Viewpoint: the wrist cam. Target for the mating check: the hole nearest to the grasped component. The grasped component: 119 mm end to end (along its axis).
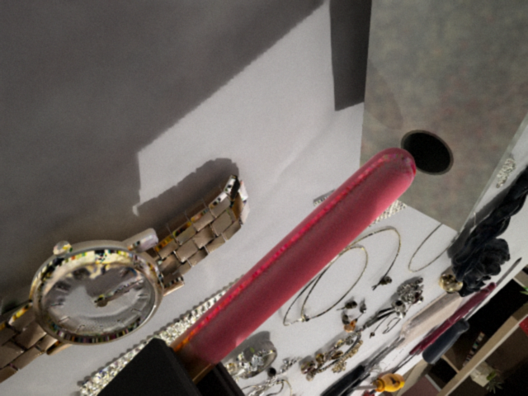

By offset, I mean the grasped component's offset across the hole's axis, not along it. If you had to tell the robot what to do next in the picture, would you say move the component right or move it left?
I'd say move it right.
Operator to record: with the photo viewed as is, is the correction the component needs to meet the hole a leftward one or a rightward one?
Rightward
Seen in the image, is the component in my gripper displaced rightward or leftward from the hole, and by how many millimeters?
Leftward, 3.1 mm
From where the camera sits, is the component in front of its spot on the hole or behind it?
in front
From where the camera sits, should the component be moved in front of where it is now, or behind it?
behind
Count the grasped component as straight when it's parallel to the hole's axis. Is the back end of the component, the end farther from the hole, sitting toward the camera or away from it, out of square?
Away from it
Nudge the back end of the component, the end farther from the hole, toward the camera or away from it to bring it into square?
Toward the camera
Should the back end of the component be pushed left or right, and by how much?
Right, 10°
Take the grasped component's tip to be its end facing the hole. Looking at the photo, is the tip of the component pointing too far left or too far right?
It's pointing too far right.
